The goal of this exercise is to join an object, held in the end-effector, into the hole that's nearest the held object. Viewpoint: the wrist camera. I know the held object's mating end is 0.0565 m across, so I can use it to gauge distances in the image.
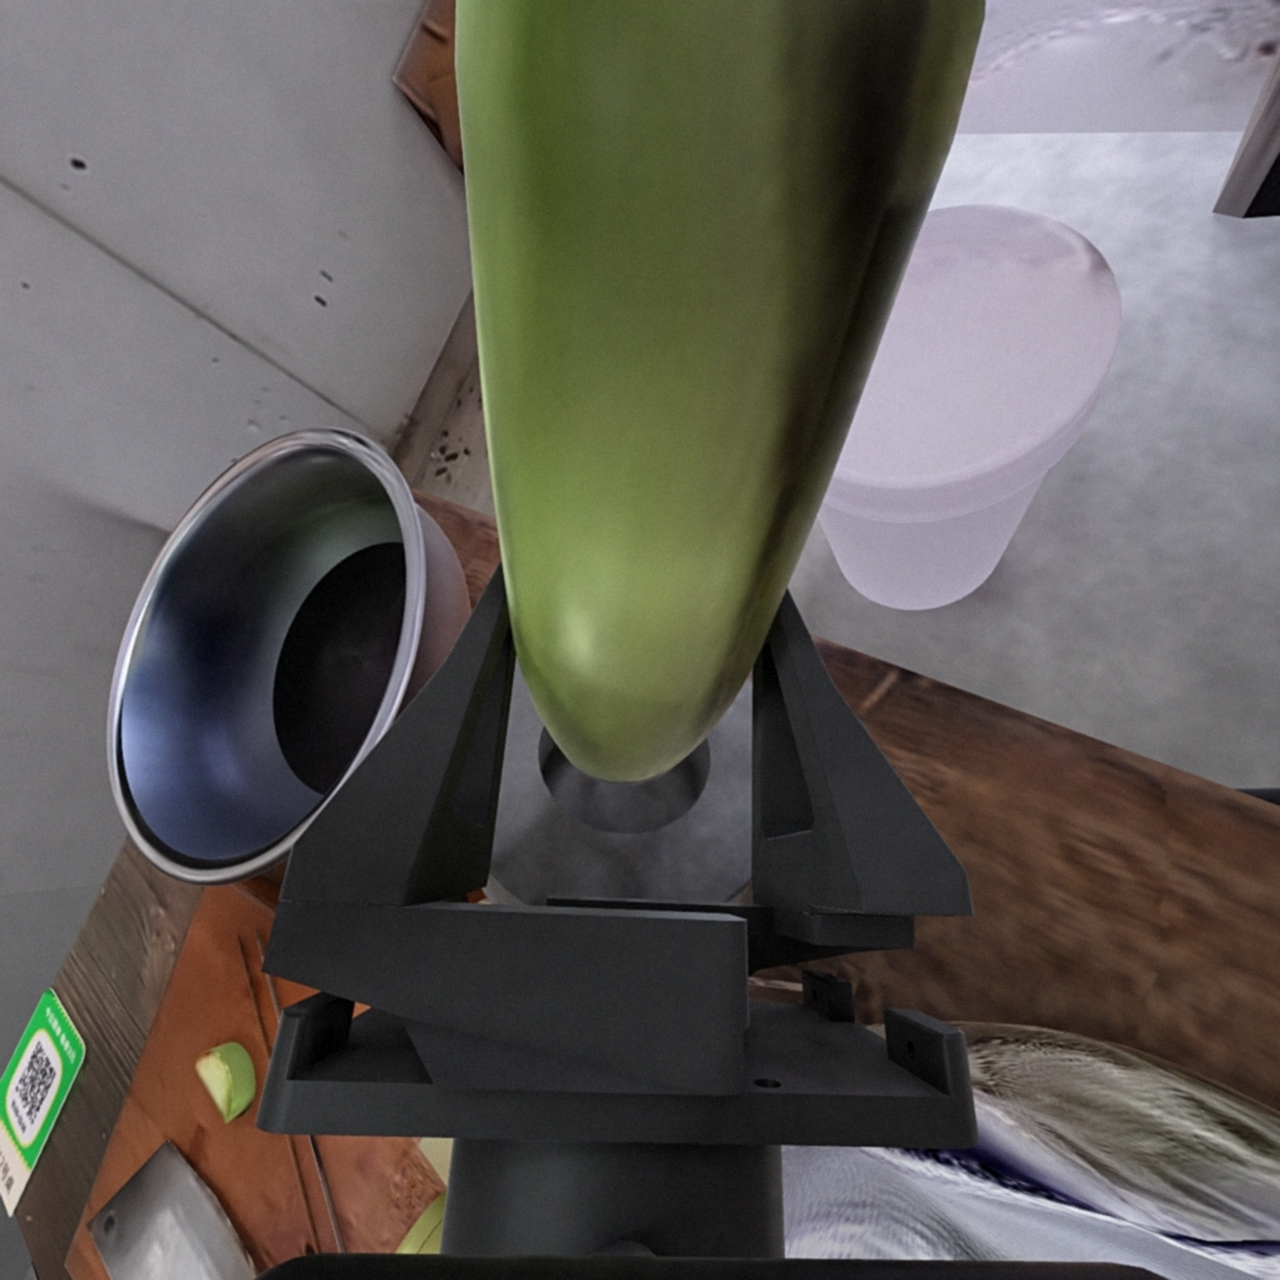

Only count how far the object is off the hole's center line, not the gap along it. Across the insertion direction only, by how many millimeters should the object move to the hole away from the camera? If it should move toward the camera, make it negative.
-3 mm
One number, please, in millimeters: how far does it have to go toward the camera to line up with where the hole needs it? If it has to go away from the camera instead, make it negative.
+3 mm
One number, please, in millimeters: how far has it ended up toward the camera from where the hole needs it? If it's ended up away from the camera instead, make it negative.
-3 mm
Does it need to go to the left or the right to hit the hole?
right
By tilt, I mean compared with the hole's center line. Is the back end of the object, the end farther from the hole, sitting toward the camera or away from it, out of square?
Toward the camera
